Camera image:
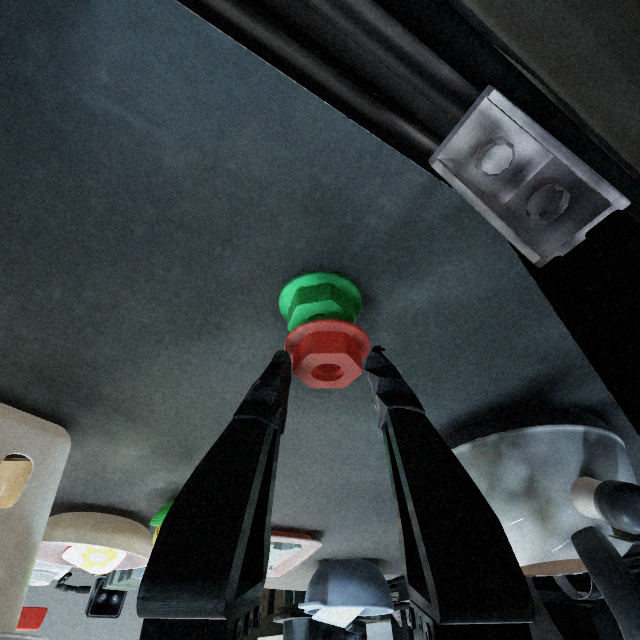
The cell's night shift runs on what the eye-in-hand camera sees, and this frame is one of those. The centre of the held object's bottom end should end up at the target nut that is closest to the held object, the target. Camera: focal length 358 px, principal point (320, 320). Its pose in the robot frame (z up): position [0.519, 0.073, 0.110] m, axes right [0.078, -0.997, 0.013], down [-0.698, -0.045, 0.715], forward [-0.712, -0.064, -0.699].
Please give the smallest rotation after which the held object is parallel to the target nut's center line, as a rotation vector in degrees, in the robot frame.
[0, 3, 0]
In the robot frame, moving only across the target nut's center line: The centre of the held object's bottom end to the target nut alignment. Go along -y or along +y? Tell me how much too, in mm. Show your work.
Move right ≈ -2.3 mm, along [0.10, -0.99, 0.00]
Move farther from the camera ≈ -8.7 mm, along [-0.99, -0.10, 0.00]
y: -2.3 × -0.99 + -8.7 × -0.1 = 3.1 mm
Answer: 3.1 mm +y
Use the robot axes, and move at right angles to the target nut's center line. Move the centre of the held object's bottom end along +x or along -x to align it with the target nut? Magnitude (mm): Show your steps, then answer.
Move right ≈ -2.3 mm, along [0.10, -0.99, 0.00]
Move farther from the camera ≈ -8.7 mm, along [-0.99, -0.10, 0.00]
x: -2.3 × 0.1 + -8.7 × -0.99 = 8.4 mm
Answer: 8.4 mm +x
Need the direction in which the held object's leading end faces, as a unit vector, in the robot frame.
[0.05, 0.00, -1.00]
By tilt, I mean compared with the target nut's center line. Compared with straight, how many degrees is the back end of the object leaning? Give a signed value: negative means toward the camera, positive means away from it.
+3°
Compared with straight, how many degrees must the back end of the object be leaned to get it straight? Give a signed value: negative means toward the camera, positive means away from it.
-3°
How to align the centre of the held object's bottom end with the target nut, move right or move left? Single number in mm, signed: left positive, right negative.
2.3
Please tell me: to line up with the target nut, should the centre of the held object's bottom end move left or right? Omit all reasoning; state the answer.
Left
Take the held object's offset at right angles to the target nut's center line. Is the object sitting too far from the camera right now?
Yes
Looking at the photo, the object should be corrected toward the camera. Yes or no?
Yes
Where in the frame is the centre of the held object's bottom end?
(327, 345)
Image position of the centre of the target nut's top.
(320, 324)
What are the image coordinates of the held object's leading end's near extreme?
(326, 317)
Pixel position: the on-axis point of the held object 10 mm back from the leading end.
(327, 366)
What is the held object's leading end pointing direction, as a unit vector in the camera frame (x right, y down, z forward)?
[-0.01, -0.75, 0.66]
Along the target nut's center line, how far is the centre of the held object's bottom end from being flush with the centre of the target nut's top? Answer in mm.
3.5 mm
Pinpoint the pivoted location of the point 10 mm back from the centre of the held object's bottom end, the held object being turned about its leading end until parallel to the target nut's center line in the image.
(327, 365)
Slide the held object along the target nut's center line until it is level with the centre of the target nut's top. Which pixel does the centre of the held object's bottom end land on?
(326, 339)
